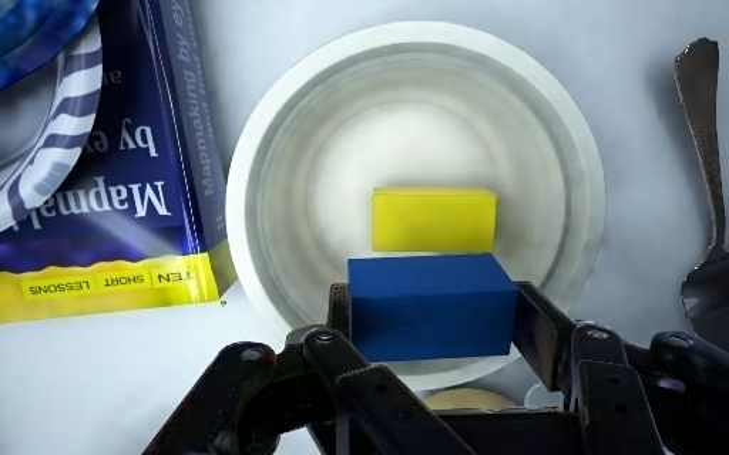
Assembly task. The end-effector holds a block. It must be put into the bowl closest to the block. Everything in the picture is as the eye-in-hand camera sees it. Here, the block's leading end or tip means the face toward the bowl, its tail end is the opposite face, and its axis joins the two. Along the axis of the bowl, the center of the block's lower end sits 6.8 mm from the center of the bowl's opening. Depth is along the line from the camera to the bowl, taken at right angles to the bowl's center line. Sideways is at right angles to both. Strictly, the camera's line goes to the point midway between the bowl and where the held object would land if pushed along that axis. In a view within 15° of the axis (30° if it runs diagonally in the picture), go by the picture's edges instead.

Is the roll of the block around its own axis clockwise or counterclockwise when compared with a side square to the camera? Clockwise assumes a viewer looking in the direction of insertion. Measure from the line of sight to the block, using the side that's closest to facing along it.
clockwise
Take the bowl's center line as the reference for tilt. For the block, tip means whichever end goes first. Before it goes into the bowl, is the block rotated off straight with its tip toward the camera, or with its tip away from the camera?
It's rotated with its tip toward the camera.
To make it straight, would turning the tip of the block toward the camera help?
No
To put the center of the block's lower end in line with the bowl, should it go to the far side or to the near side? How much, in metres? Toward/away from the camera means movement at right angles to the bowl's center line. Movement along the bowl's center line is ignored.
0.0237 m to the near side
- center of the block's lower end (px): (419, 286)
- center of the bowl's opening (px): (416, 220)
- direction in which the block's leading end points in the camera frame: [-0.07, -0.39, 0.92]
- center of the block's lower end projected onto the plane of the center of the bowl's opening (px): (416, 280)
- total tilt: 11 degrees
